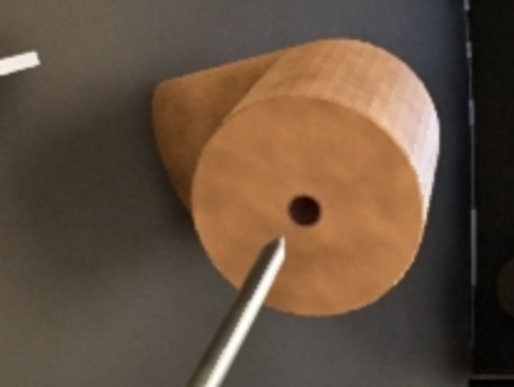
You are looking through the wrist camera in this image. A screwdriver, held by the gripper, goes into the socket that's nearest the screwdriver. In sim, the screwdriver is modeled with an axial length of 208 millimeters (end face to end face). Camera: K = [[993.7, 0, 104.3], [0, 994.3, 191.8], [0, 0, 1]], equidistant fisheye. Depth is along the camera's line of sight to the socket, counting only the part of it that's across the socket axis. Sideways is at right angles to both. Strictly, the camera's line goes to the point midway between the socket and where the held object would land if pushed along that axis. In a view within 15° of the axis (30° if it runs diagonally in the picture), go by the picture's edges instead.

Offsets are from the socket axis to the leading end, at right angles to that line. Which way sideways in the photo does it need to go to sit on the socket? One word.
right

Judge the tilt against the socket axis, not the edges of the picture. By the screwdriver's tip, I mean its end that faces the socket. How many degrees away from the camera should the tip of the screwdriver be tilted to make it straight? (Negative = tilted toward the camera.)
3°
